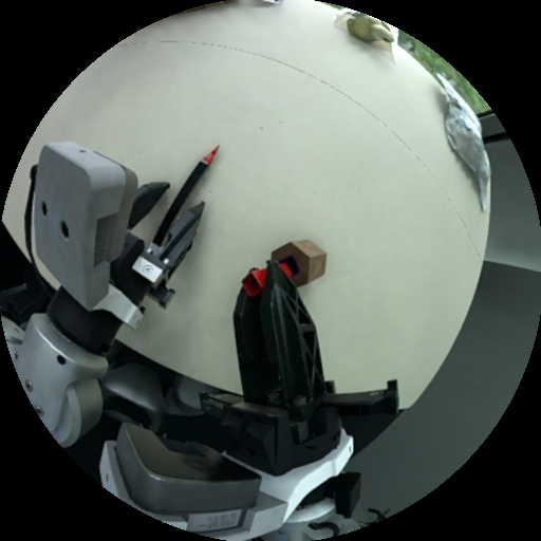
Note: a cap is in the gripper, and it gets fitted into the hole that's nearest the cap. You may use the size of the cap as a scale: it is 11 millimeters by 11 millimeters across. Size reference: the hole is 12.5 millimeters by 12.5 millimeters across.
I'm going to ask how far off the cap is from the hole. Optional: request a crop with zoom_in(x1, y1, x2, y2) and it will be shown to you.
zoom_in(230, 210, 340, 320)
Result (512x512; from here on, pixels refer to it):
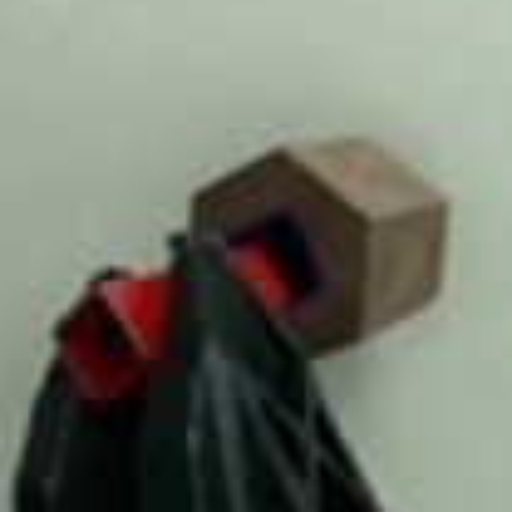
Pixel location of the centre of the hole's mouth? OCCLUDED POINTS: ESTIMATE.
(271, 264)
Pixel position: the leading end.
(251, 290)
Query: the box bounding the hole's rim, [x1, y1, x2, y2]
[224, 210, 321, 316]
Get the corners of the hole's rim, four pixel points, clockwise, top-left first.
(224, 242), (289, 210), (321, 289), (255, 316)
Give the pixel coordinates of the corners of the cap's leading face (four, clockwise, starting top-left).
(209, 279), (257, 242), (295, 301), (245, 336)
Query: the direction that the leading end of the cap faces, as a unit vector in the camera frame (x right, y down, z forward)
[0.55, -0.17, 0.81]
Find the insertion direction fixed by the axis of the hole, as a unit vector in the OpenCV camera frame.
[0.56, -0.16, 0.81]
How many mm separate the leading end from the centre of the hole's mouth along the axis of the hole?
7.2 mm
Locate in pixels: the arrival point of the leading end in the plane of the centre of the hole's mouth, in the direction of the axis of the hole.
(275, 282)
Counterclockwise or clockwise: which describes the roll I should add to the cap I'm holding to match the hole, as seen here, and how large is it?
Clockwise, 11.3°.
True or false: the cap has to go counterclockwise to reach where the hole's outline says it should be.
False.
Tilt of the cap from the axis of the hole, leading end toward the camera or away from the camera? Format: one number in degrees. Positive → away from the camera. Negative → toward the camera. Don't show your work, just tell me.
0.3
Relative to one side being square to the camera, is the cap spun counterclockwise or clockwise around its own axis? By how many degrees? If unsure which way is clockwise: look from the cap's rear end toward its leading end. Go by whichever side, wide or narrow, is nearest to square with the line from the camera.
Counterclockwise, 14.2°
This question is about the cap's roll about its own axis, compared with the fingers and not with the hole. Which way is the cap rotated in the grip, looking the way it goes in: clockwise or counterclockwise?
counterclockwise
